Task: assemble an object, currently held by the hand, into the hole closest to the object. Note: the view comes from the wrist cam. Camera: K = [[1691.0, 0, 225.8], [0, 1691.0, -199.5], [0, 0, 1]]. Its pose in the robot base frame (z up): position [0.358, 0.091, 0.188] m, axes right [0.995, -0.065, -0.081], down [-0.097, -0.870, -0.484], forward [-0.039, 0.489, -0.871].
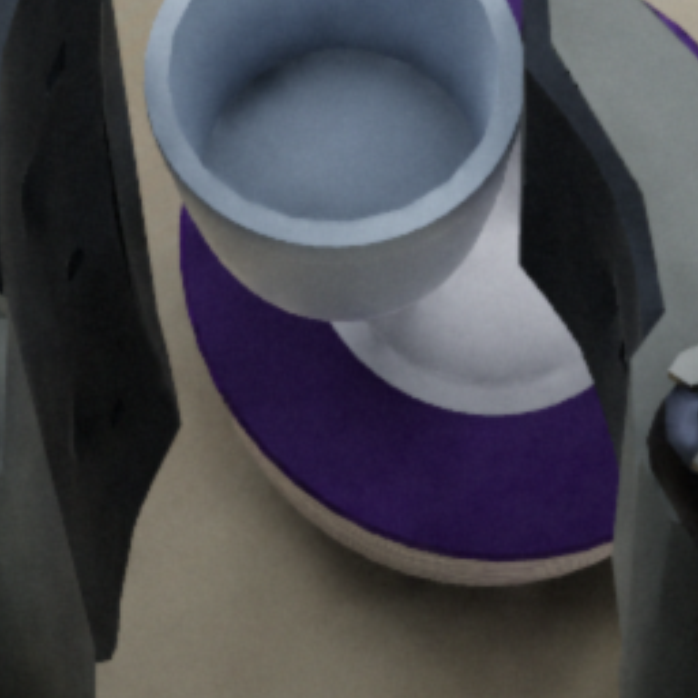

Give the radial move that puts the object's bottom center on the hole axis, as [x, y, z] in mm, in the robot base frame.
[12.9, -0.7, 0.0]
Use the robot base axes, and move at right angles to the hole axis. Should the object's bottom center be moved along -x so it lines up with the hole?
No
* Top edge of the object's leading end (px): [338, 58]
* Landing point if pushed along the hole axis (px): [345, 232]
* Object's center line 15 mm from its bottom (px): [336, 109]
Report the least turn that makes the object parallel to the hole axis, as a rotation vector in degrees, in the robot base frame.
[7, 0, 0]
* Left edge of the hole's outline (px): [331, 230]
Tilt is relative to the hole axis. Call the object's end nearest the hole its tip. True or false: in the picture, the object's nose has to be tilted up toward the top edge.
True
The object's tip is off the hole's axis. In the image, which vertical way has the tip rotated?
Down
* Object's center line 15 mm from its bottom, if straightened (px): [337, 132]
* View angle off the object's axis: 23.6 deg
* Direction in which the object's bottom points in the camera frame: [0.09, 0.59, 0.80]
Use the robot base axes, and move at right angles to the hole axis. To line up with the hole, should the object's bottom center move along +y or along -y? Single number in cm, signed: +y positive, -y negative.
-0.07
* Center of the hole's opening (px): [482, 227]
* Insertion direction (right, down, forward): [0.08, 0.48, 0.87]
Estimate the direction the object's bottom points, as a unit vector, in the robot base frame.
[0.00, -0.13, -0.99]
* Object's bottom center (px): [342, 186]
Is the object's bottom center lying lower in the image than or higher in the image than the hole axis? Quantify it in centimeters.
0.02 cm lower
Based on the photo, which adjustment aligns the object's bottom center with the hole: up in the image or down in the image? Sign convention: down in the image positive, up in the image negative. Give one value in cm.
-0.02
